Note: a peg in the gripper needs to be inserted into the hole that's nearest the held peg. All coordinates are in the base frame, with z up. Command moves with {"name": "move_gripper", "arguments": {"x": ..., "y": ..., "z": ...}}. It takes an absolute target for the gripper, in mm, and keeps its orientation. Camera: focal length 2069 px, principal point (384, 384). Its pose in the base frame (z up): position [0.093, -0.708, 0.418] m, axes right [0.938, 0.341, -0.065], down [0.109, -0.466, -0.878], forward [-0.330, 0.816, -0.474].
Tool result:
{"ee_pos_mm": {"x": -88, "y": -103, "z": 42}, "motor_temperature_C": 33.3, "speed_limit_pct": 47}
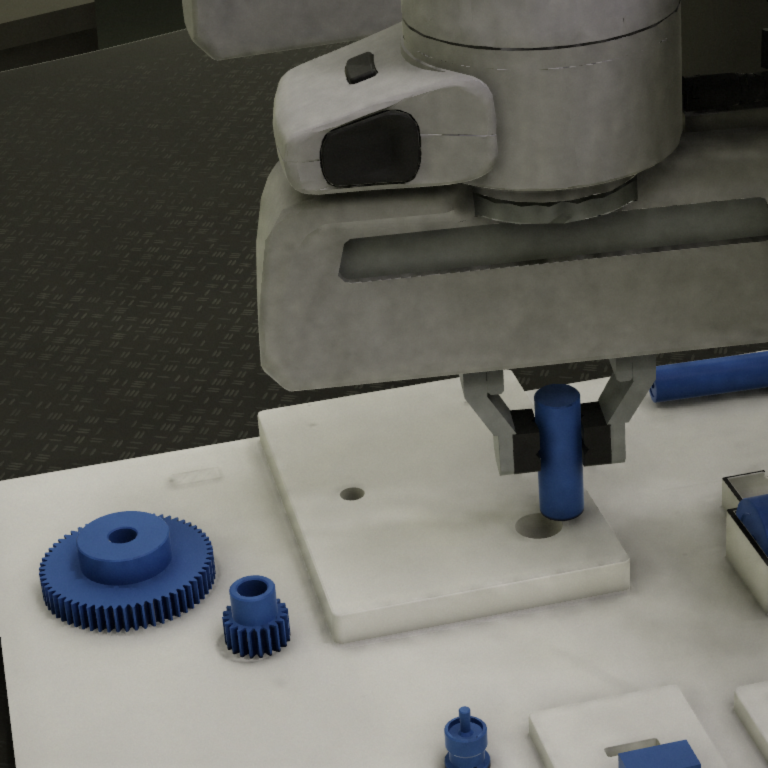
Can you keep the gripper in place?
{"name": "move_gripper", "arguments": {"x": -88, "y": -103, "z": 42}}
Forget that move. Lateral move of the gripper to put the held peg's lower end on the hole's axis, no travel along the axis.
{"name": "move_gripper", "arguments": {"x": -94, "y": -113, "z": 42}}
